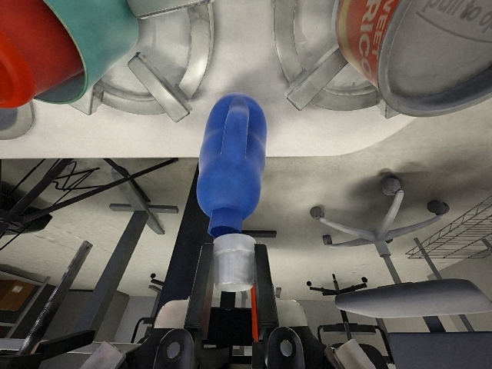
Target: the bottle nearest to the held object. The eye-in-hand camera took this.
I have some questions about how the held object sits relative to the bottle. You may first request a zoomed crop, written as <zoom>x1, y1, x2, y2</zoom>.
<zoom>190, 180, 310, 300</zoom>
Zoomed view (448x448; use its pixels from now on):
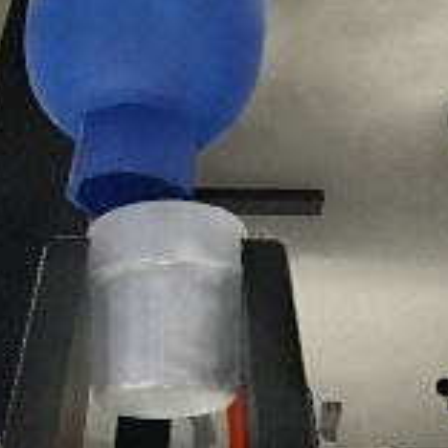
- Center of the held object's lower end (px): (167, 234)
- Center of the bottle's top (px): (129, 198)
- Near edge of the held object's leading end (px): (173, 197)
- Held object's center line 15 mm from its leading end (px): (165, 336)
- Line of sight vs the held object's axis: 66.2°
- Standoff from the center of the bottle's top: 3.4 mm
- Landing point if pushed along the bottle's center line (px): (169, 214)
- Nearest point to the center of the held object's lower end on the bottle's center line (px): (126, 219)
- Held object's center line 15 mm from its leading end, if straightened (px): (160, 336)

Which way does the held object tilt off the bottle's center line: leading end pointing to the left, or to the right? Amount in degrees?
3.0° left

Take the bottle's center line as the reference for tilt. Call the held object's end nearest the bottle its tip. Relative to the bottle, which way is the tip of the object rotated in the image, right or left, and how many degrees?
Left, 3.0 degrees

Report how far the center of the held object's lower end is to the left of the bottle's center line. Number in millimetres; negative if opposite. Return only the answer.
-6.4

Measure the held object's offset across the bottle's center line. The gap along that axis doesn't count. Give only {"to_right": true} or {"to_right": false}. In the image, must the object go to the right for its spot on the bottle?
{"to_right": false}

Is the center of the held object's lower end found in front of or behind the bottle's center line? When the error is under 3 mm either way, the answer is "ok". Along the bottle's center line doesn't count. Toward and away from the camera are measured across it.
Behind
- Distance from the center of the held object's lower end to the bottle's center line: 7.7 mm
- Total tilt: 3.0°
